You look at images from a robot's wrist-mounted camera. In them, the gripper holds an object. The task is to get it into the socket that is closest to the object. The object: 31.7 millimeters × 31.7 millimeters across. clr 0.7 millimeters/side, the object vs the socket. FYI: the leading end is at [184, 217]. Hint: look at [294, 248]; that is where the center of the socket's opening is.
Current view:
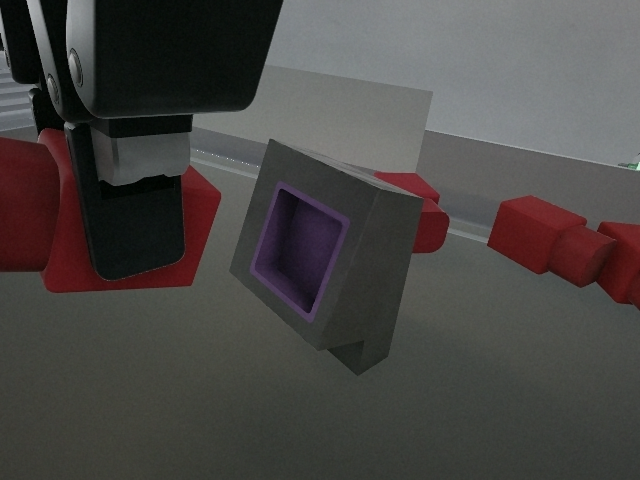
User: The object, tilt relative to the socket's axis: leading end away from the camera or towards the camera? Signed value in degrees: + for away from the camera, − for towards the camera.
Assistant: -0.8

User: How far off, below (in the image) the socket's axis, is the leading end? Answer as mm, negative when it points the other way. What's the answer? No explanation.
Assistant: -8.1

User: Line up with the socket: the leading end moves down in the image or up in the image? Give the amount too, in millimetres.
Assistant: down, 8.1 mm

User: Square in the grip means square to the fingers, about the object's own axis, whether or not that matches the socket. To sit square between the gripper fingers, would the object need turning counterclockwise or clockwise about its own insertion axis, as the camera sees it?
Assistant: Counterclockwise

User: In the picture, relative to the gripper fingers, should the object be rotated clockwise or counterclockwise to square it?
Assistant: It should be rotated counterclockwise.

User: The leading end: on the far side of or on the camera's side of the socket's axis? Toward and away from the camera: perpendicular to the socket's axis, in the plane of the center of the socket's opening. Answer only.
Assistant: far side

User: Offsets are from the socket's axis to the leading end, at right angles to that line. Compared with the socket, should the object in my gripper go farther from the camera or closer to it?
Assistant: It should go closer to the camera.

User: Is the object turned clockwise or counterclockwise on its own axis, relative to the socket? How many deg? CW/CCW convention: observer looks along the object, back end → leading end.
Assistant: clockwise, 5.0 degrees

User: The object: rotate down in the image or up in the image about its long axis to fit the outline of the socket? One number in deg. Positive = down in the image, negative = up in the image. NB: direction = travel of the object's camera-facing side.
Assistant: -5.0

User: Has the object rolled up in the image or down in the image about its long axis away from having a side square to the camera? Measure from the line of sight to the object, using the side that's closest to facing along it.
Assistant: down

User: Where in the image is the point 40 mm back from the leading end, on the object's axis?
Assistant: [32, 205]

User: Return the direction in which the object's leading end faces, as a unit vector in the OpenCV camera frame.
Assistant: [0.69, 0.03, 0.73]

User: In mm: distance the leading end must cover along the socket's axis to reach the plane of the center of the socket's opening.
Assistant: 32.7 mm

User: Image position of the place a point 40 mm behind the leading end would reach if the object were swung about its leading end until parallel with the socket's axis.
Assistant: [33, 205]

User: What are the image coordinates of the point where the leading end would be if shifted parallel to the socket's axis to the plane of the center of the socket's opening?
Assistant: [264, 224]
